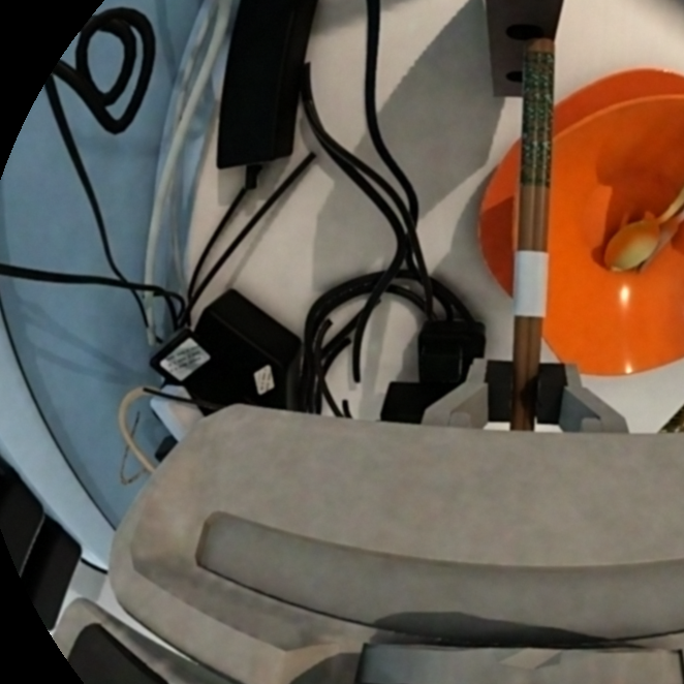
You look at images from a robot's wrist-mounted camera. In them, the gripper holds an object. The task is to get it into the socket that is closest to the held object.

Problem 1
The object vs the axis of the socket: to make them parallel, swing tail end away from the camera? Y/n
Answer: Yes
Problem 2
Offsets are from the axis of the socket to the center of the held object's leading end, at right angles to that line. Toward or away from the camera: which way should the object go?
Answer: Toward the camera
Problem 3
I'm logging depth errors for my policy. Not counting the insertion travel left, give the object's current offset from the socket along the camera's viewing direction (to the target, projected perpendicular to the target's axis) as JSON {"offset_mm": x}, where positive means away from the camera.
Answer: {"offset_mm": 1.7}
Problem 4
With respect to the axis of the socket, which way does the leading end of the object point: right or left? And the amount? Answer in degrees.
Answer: 0 degrees
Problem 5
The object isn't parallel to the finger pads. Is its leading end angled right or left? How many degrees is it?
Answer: 1 degree right
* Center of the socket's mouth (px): (524,32)
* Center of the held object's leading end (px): (539,44)
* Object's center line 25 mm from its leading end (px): (538,85)
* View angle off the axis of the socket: 53 degrees
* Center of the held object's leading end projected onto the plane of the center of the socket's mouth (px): (540,35)
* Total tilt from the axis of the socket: 7 degrees
